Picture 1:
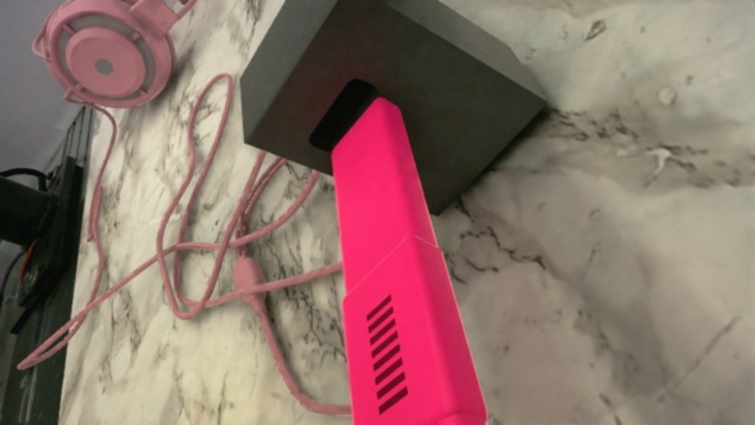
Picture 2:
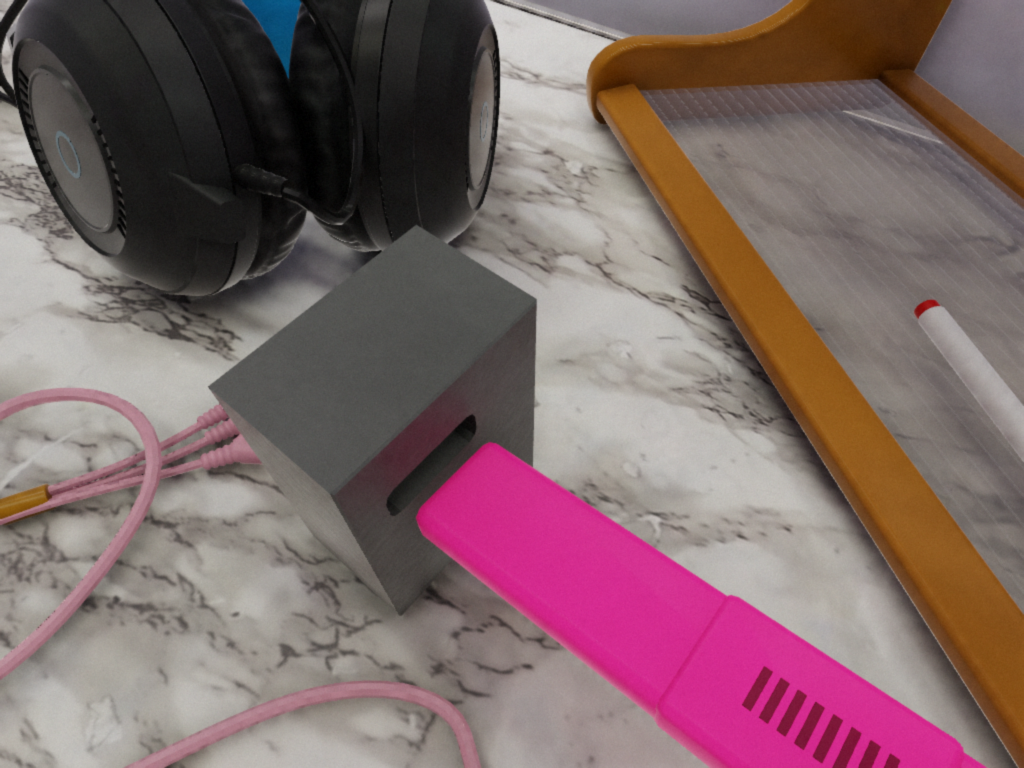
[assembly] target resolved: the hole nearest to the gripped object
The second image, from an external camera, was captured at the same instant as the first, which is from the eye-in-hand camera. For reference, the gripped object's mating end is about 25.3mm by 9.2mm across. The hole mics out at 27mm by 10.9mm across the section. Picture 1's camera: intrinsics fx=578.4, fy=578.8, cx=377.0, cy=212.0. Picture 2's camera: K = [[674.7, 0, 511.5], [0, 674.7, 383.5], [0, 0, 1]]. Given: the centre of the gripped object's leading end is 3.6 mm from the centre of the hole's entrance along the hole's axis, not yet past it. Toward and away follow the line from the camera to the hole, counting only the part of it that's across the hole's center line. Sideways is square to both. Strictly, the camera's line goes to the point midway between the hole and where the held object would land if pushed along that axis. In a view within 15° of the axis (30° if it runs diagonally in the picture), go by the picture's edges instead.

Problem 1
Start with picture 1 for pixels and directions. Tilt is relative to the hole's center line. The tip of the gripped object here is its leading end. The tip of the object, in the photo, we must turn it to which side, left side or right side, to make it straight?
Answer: left
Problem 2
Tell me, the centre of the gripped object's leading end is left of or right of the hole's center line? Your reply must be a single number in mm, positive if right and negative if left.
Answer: 5.1
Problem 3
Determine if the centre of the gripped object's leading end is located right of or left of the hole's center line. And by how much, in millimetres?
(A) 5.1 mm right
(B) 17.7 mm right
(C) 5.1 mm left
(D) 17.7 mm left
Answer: A
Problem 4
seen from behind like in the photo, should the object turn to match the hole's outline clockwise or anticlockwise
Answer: anticlockwise
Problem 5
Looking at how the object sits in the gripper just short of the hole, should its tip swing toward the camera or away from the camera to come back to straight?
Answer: Its tip should swing 5° toward the camera.
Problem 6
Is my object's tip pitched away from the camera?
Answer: Yes.
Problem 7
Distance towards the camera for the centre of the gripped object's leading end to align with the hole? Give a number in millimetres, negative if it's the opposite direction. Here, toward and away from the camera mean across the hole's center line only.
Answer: 3.5
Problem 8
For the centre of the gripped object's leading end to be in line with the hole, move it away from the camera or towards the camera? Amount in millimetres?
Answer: 3.5 mm towards
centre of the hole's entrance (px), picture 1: (343, 117)
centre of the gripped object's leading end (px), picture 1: (364, 128)
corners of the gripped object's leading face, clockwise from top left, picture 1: (378, 92), (400, 106), (351, 162), (329, 150)
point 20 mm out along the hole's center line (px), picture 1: (354, 160)
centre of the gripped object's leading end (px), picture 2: (452, 482)
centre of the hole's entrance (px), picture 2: (433, 464)
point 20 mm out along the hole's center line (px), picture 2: (505, 521)
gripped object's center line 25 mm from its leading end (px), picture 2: (542, 547)
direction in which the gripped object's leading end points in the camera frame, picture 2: [-0.77, -0.46, 0.45]
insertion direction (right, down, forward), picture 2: [-0.77, -0.53, 0.37]
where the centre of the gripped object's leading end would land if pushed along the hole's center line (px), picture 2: (440, 473)
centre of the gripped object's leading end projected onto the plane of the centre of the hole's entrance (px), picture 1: (362, 121)
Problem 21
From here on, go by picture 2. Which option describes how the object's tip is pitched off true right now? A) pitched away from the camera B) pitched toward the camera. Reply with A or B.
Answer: A
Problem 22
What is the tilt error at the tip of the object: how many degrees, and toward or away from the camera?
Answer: 6° away from the camera
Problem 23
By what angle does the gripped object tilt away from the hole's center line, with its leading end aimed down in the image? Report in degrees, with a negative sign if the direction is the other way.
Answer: 2
